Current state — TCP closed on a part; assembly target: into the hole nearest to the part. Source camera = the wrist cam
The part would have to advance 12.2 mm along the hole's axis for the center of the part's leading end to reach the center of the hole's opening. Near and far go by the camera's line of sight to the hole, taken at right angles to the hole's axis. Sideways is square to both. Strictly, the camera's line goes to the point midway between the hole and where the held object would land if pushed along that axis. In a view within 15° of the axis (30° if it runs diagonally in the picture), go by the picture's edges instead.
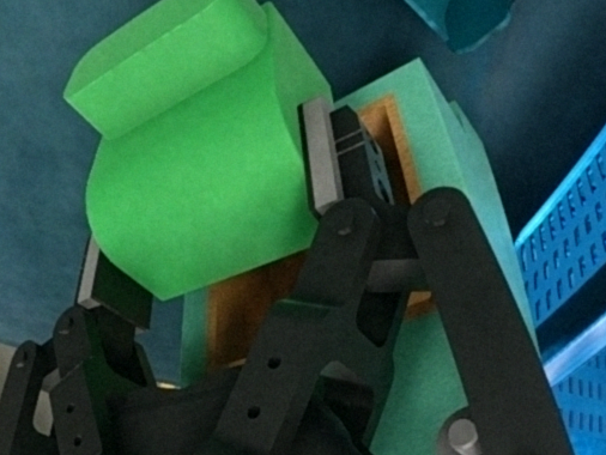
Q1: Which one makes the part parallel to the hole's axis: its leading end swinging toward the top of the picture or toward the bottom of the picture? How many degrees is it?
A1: up, 6°
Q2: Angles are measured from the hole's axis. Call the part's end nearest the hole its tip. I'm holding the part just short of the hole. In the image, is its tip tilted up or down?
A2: Down
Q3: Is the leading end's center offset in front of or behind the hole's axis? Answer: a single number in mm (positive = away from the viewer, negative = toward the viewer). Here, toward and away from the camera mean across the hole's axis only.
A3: +18.7
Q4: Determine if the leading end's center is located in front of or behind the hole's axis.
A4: behind
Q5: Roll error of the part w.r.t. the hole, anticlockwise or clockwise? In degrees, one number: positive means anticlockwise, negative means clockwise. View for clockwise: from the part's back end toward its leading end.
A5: +1
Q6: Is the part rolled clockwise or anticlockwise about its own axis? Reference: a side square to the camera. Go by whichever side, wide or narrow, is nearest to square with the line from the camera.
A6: clockwise
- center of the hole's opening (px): (305, 233)
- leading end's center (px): (250, 187)
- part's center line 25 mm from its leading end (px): (202, 135)
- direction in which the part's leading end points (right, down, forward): [0.58, 0.60, 0.55]
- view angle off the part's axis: 54°
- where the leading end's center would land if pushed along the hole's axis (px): (273, 206)
